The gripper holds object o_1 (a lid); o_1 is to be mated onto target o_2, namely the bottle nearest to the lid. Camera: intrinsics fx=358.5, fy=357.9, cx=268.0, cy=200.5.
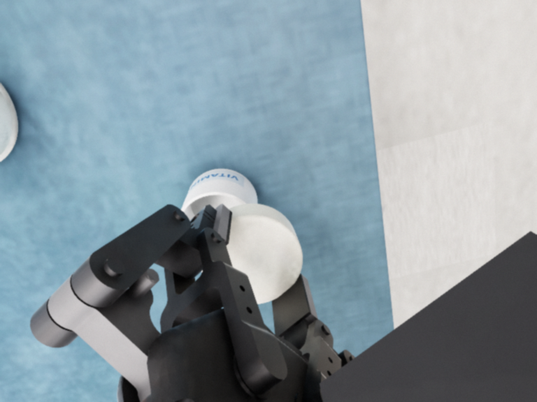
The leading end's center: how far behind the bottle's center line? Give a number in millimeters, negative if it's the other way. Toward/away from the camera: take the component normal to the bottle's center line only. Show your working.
Leading end at (251, 245), bottle at (217, 230)
Gap along the axis ≈ 9.8 mm
Pushed straight on, it lands at (251, 237)
Its miss has a component of 5.0 px away from the viewer
Scale that way ≈ 1.48 px/mm
Offset = 5.0 / 1.48 = 3.4 mm
=> 3.4

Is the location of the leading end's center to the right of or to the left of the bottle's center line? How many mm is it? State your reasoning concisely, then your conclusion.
Leading end at (251, 245), bottle at (217, 230)
Gap along the axis ≈ 9.8 mm
Pushed straight on, it lands at (251, 237)
Its miss has a component of 34.3 px to the right
Scale that way ≈ 1.68 px/mm
Offset = 34.3 / 1.68 = 20.4 mm
=> right, 20.4 mm

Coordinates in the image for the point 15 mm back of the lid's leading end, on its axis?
(251, 259)

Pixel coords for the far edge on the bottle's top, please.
(215, 265)

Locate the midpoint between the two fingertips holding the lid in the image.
(252, 256)

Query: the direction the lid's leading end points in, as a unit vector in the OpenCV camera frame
[-0.06, -0.37, 0.93]
